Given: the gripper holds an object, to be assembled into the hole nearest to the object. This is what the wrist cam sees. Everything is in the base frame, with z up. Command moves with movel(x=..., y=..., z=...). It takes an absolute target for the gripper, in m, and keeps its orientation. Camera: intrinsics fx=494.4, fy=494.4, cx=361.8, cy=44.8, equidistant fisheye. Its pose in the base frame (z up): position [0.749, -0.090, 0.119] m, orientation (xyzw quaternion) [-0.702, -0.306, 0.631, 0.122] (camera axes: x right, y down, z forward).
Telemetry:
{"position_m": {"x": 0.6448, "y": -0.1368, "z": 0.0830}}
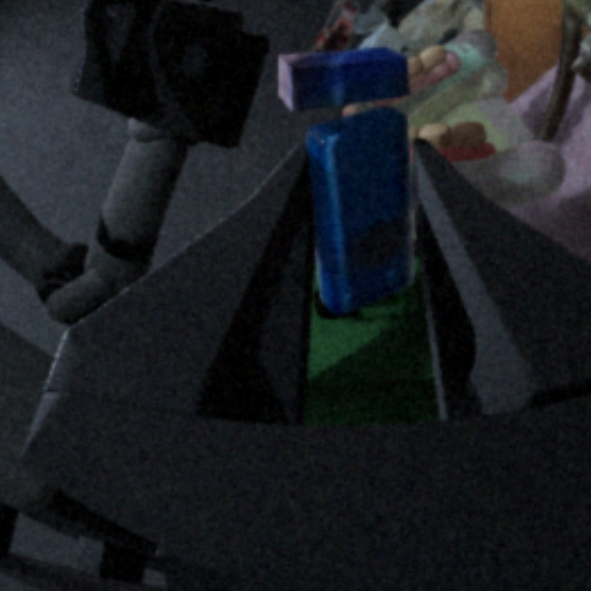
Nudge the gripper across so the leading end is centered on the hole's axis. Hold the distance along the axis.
movel(x=0.6448, y=-0.1369, z=0.0831)
